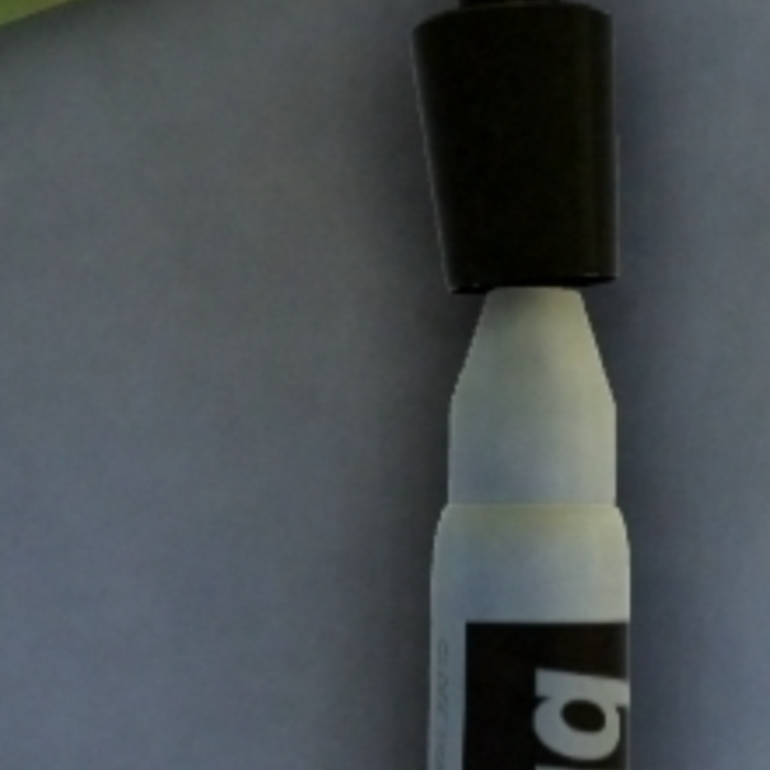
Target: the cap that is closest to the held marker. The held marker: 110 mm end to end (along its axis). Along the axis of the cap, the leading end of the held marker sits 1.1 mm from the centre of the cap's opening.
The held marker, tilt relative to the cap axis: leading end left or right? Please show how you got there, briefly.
Leading end at (534, 293)
30 mm back along its center line: (530, 636)
If it were straight, that would be at (562, 633)
The difference has a component of 32.2 px left
At about 11.45 px/mm, that's 32.2 / 11.45 = 2.8 mm
Its tail end leans asin(2.8 / 30) = 5° that way, so its leading end points right
Answer: Right

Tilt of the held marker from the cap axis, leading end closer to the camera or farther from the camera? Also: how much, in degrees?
Farther, 4 deg

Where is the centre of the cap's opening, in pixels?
(533, 282)

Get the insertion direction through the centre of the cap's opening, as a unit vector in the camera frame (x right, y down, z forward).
[-0.08, -1.00, -0.03]

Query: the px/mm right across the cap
11.3

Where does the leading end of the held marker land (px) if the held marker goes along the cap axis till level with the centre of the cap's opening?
(533, 281)
